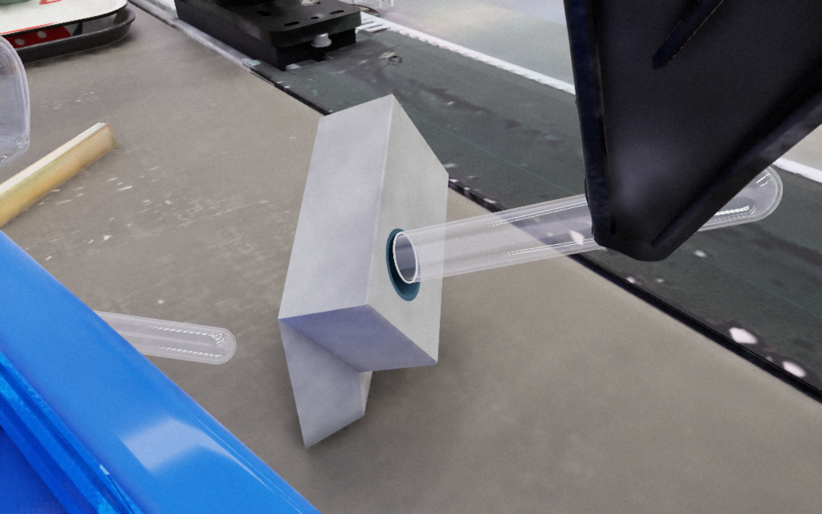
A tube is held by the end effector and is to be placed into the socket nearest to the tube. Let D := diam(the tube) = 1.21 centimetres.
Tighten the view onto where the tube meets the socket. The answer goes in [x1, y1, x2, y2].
[350, 120, 650, 420]
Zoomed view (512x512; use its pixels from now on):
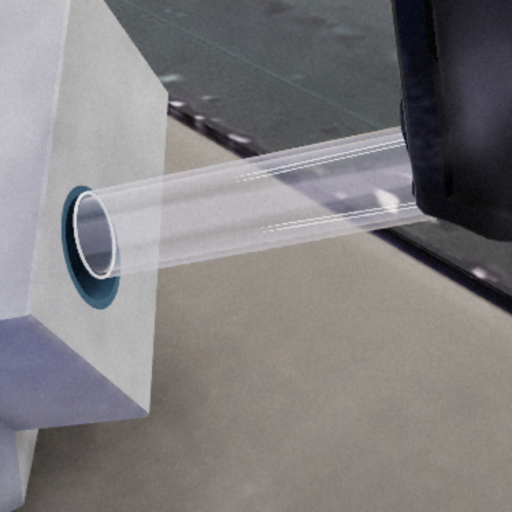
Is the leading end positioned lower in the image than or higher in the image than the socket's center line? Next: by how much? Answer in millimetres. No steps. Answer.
1.6 mm higher
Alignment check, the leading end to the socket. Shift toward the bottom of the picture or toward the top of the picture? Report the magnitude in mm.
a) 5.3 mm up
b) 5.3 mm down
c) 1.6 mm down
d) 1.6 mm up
c
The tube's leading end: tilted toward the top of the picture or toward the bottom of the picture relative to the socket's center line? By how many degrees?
0 degrees
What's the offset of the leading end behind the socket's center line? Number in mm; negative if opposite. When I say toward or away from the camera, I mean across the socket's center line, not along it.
-4.4
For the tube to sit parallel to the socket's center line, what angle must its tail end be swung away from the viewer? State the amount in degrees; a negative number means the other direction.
-1
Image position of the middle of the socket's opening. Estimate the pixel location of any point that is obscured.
(92, 247)
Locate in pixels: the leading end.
(94, 235)
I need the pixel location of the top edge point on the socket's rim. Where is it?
(82, 193)
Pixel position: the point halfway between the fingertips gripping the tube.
(394, 132)
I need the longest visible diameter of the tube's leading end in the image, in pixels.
89
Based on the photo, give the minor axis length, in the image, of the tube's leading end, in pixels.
38
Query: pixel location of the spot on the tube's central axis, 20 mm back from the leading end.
(233, 208)
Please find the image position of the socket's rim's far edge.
(114, 242)
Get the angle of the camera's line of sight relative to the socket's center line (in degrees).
64
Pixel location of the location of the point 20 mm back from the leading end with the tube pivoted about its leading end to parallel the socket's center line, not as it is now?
(232, 208)
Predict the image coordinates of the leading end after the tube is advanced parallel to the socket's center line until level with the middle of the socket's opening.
(76, 238)
